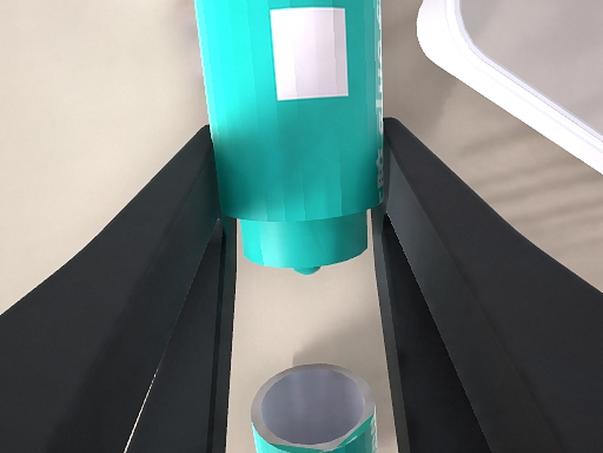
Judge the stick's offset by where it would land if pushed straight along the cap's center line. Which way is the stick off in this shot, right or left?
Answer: It's off to the right.
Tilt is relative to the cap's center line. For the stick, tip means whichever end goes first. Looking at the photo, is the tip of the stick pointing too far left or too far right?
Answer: It's pointing too far left.
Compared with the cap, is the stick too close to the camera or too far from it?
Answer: Too close
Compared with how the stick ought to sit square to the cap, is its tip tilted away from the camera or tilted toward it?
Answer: Toward it
